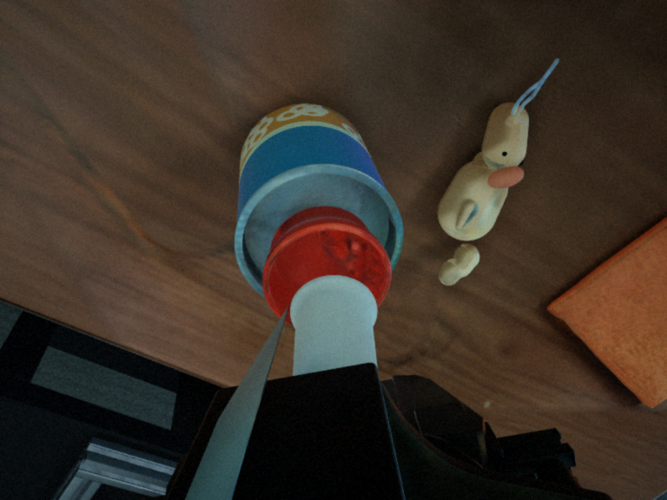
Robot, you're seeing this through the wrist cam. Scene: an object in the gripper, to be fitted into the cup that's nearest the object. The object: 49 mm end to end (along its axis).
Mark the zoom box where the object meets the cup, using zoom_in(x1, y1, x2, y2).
zoom_in(240, 170, 440, 370)
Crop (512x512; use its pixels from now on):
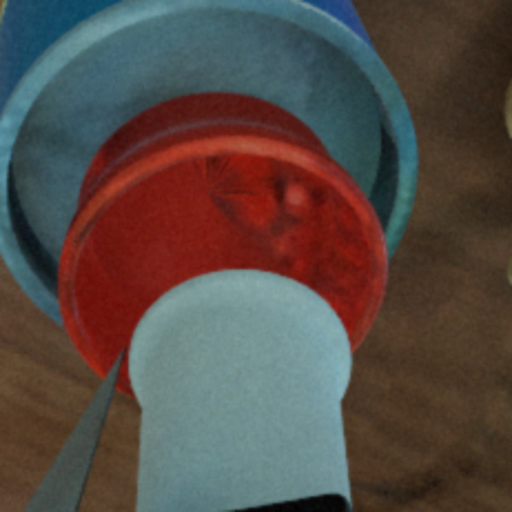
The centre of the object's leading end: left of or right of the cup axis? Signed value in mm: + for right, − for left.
0
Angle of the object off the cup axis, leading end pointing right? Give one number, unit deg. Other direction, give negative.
+6
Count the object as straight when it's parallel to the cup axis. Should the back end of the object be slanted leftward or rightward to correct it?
It should be slanted rightward.
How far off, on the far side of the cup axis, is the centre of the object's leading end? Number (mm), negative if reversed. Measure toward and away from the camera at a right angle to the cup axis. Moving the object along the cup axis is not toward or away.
0
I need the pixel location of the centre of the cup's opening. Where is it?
x=225, y=287
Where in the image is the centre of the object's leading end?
x=239, y=358
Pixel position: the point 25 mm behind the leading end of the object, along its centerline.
x=243, y=491
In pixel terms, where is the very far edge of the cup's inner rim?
x=249, y=402
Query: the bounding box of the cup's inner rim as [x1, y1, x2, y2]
[75, 156, 373, 405]
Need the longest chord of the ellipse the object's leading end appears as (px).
221 px
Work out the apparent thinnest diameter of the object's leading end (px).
175 px
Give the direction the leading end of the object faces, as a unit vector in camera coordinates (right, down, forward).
[-0.02, -0.53, 0.85]
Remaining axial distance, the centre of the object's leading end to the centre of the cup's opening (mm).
16 mm
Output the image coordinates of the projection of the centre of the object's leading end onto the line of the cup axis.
x=240, y=358
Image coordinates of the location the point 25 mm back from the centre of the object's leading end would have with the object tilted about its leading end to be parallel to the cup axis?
x=266, y=489
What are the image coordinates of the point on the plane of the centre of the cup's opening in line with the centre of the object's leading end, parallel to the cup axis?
x=225, y=288
